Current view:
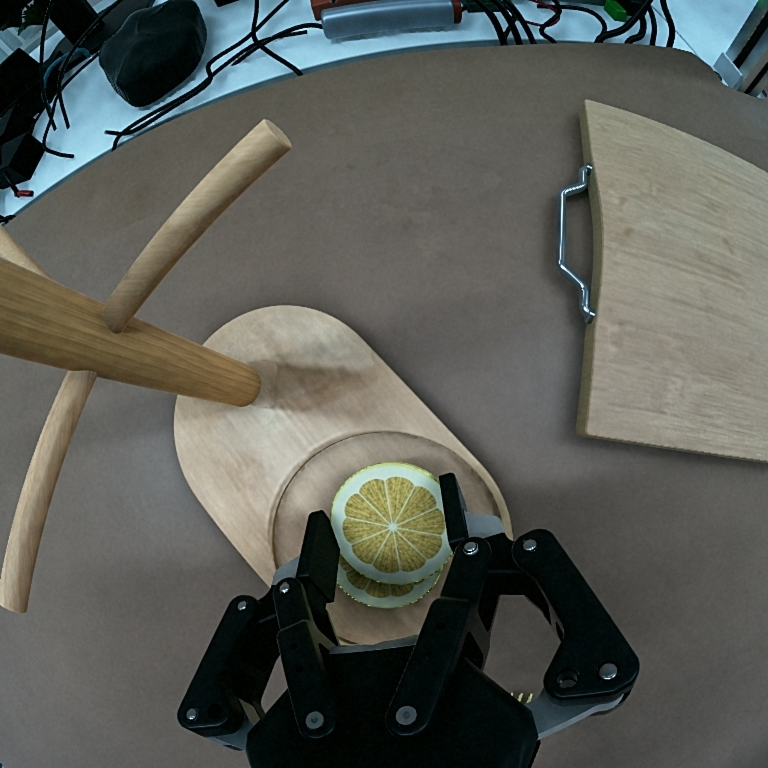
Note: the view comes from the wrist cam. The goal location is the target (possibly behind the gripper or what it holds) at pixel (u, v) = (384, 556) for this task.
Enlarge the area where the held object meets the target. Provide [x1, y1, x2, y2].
[220, 410, 500, 690]
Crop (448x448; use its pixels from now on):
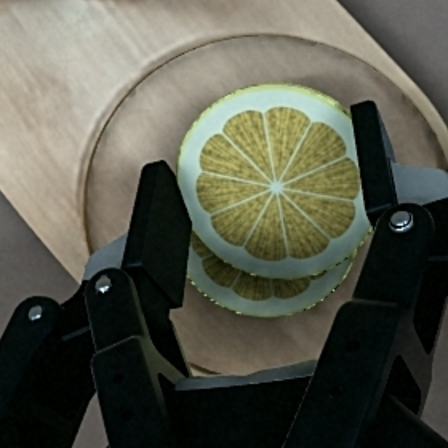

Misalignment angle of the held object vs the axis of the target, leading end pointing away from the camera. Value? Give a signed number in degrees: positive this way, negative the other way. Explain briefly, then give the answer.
If it were straight, the held object would be seen about 13° from end-on
It's seen about 21° from end-on
Its back end leans 21 - 13 = 8° farther from the camera, so its leading end points closer to the camera
=> -8

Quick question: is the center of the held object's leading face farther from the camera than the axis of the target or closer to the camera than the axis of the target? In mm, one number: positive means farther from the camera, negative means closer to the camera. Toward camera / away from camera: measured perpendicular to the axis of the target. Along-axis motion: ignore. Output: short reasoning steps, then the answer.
Leading end at [278, 182], target at [263, 234]
Gap along the axis ≈ 13.1 mm
Pushed straight on, it lands at [282, 173]
Its miss has a component of 63.9 px closer to the camera
Scale that way ≈ 3.12 px/mm
Offset = 63.9 / 3.12 = 20.5 mm
=> -20.5
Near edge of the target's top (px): [295, 147]
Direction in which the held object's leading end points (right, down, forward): [0.20, 0.02, 0.98]
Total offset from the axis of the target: 20.5 mm
